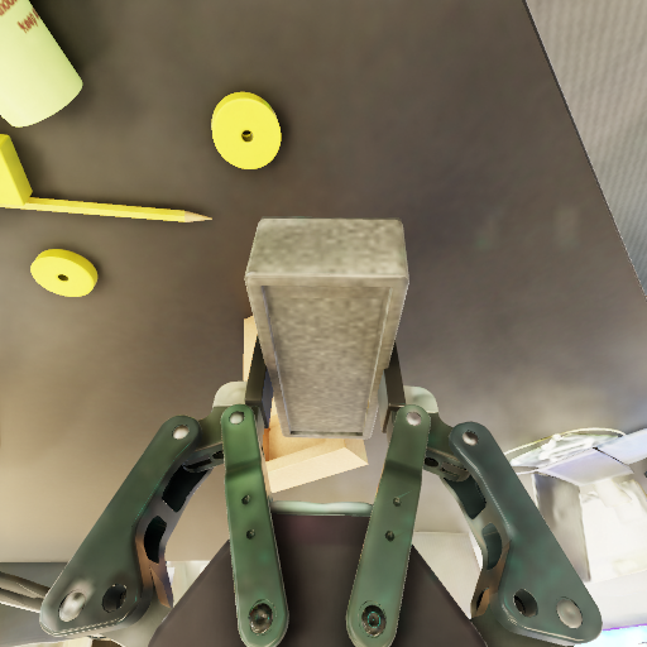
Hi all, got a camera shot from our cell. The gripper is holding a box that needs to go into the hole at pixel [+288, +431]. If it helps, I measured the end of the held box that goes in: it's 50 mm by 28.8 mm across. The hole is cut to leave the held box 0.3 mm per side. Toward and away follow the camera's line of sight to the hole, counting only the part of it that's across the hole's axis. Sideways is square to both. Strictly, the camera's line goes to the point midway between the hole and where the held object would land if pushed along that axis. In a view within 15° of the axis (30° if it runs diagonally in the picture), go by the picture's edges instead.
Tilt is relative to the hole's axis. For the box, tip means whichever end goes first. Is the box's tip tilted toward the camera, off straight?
No.

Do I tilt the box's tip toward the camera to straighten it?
Yes.

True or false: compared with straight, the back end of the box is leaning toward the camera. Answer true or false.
true

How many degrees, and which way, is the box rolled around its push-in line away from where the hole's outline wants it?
10° clockwise.

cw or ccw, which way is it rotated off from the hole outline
cw

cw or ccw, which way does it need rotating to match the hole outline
ccw

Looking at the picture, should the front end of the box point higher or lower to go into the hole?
higher

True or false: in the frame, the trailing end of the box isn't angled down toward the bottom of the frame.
True

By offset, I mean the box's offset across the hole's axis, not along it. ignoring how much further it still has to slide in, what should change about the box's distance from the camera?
make it farther

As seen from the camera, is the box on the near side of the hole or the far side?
near

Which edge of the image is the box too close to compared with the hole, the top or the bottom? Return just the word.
top
